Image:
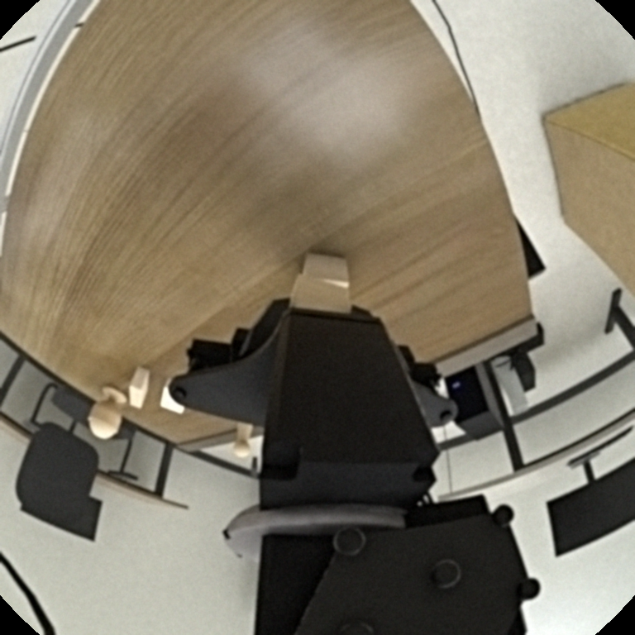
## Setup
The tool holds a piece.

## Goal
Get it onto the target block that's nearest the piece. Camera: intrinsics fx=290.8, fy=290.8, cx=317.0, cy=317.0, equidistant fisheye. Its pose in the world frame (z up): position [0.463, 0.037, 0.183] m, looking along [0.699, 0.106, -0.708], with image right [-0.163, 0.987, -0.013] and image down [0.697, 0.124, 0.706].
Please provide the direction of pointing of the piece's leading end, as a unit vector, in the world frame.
[0.01, 0.01, -1.00]
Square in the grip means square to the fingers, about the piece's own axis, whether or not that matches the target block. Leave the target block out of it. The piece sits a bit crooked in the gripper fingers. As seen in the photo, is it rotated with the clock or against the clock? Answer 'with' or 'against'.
with
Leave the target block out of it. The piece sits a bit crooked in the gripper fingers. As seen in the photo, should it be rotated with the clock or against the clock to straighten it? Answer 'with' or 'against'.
against
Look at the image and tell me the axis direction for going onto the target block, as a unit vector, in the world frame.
[0.00, 0.00, -1.00]
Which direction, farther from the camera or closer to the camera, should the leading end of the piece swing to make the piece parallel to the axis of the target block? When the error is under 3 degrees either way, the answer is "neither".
neither
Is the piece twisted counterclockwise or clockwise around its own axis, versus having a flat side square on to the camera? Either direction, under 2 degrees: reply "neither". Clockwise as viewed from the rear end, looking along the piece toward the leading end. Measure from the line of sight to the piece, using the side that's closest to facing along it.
clockwise
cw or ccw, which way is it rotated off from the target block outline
cw
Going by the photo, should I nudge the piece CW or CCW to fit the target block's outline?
Nudge it 9° CCW.
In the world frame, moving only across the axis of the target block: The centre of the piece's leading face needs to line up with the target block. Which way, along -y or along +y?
+y
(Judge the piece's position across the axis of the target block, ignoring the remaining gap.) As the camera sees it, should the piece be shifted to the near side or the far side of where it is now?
the far side
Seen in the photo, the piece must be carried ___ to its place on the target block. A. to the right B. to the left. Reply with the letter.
A
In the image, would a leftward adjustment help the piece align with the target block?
No
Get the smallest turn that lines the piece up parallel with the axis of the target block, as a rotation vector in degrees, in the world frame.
[-1, 1, 0]
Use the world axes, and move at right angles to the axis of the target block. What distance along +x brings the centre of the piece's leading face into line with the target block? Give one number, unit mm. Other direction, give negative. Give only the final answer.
16.0
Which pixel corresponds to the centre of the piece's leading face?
[315, 299]
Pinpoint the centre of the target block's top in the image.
[323, 296]
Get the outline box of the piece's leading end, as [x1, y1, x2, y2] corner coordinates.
[285, 273, 348, 322]
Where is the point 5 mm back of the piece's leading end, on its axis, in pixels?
[315, 305]
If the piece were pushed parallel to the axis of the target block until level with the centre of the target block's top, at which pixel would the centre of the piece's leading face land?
[316, 275]
